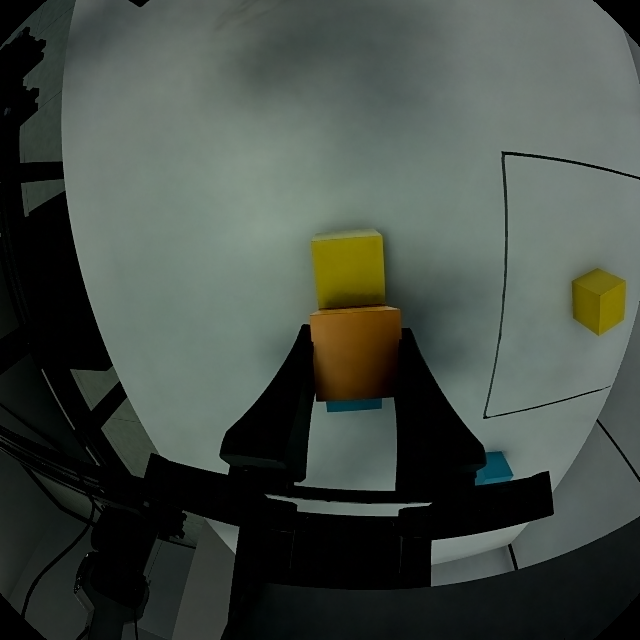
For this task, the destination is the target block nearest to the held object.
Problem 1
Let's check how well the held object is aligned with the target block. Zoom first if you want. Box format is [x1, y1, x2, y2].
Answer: [250, 260, 430, 440]
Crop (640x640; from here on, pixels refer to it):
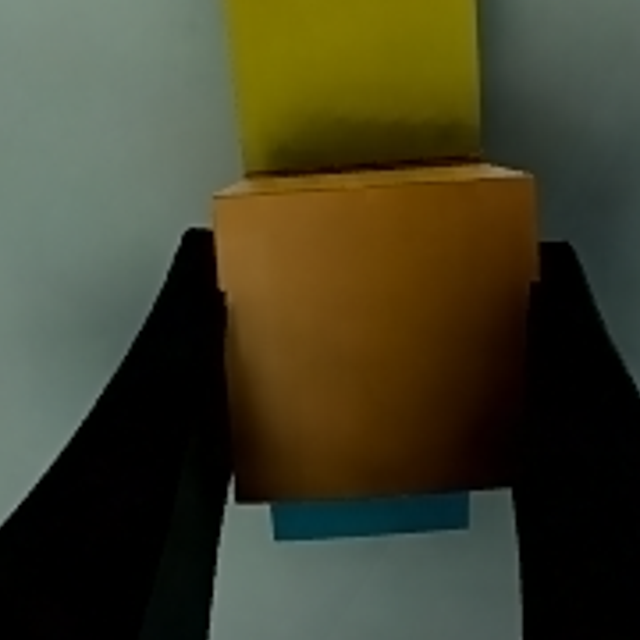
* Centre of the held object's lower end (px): [371, 295]
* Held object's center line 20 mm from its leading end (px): [377, 317]
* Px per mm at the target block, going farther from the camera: 5.1
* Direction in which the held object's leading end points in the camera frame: [0.08, -0.08, 0.99]
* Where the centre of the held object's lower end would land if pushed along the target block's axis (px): [367, 260]
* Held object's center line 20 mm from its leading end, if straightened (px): [379, 360]

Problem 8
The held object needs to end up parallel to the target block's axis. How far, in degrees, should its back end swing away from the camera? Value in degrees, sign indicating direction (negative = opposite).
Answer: 19

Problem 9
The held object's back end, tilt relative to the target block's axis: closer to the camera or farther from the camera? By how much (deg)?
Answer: 19 degrees closer

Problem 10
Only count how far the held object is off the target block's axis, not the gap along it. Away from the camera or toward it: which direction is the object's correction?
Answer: Away from the camera.

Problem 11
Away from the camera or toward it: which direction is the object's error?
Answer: Toward the camera.

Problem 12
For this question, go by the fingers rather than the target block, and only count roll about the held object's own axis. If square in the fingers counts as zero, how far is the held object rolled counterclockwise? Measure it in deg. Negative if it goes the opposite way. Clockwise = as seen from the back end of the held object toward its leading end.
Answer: 5
